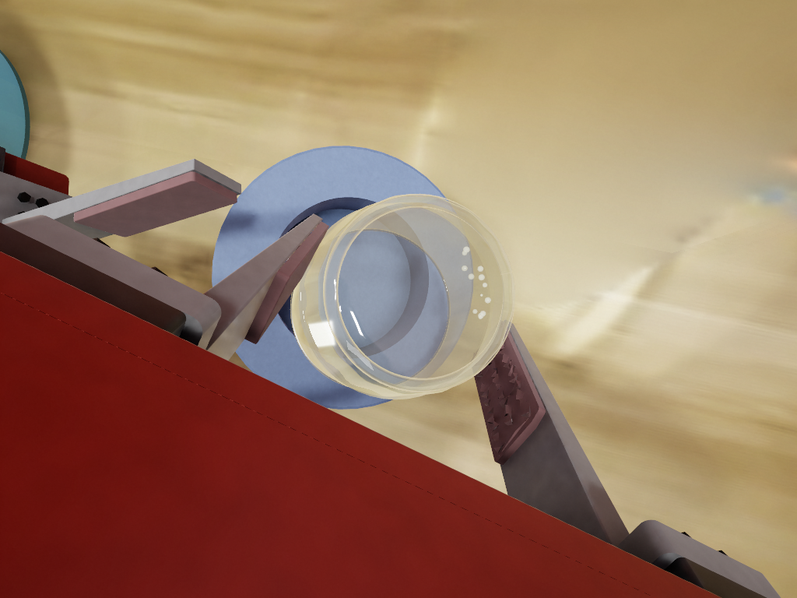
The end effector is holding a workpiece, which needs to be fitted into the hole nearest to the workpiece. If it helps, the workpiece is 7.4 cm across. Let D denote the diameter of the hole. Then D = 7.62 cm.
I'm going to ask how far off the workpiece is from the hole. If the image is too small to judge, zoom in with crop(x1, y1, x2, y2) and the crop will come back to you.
crop(160, 60, 530, 430)
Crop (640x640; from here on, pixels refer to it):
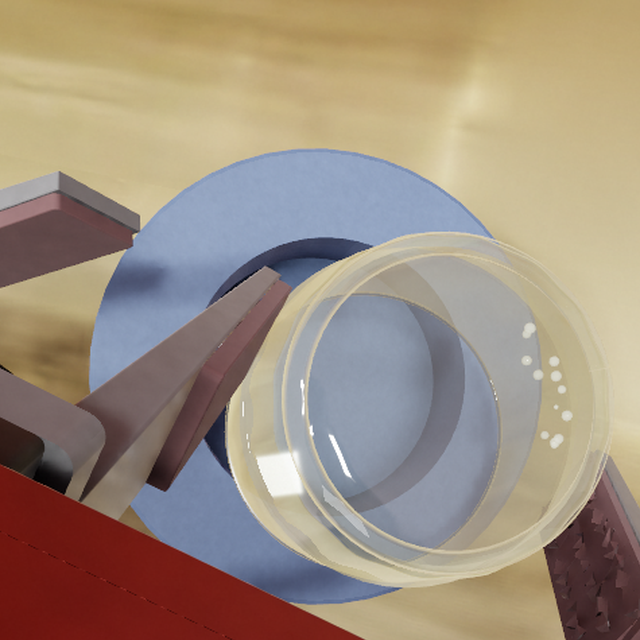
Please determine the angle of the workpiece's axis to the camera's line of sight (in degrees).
10°
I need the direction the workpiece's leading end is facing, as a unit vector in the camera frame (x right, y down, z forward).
[-0.23, 0.08, 0.97]
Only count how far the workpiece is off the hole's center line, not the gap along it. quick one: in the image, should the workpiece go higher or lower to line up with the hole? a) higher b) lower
a
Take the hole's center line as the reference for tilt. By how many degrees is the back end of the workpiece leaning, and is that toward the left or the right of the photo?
2°, toward the left.
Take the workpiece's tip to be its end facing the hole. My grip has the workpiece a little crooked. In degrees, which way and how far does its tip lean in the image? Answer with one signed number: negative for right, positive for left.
-2°
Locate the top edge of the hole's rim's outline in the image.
[332, 237]
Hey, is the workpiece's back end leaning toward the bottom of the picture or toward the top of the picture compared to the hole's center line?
Up
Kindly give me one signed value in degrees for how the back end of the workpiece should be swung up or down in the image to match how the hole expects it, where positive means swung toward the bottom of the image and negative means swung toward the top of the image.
+5°
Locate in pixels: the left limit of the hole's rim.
[188, 375]
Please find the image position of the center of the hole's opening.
[333, 377]
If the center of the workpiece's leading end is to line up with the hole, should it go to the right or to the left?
Left
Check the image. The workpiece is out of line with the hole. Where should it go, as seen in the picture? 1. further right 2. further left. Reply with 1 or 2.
2
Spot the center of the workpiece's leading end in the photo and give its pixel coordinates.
[368, 429]
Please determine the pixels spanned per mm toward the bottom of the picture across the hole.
3.7
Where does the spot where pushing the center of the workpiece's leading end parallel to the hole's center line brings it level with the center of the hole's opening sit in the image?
[361, 428]
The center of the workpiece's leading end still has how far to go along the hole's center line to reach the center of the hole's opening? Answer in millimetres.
Hard to tell from nearly end-on: roughly 0 to 15 mm. A side view would settle it.
